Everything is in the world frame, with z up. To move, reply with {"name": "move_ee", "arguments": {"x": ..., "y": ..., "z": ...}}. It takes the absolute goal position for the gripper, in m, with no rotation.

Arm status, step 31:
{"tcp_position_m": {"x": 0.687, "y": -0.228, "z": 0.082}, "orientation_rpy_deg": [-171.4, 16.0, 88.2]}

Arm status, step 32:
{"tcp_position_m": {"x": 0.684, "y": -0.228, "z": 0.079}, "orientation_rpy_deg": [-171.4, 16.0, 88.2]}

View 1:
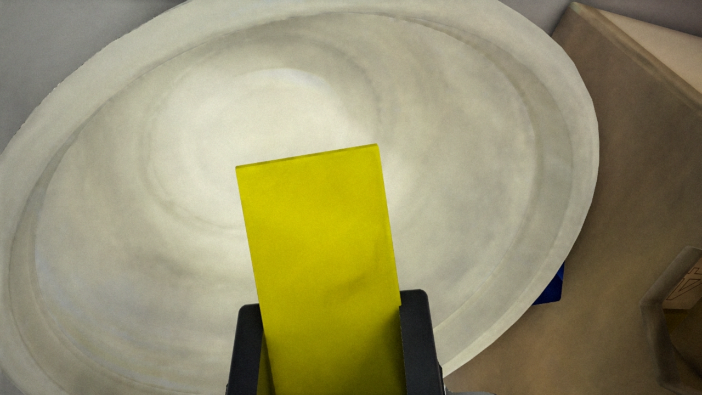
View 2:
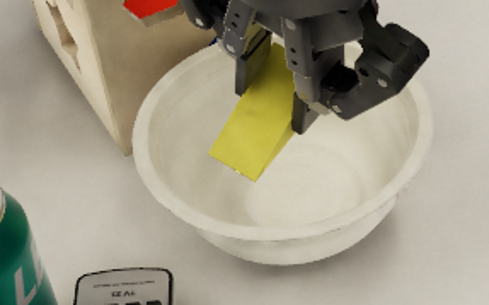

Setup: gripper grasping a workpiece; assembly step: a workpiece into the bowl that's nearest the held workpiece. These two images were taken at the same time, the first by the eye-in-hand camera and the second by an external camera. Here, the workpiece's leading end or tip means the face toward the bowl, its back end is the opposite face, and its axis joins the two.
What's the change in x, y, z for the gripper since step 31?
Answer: {"x": -0.003, "y": 0.000, "z": -0.003}
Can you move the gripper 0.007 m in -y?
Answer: {"name": "move_ee", "arguments": {"x": 0.684, "y": -0.235, "z": 0.079}}
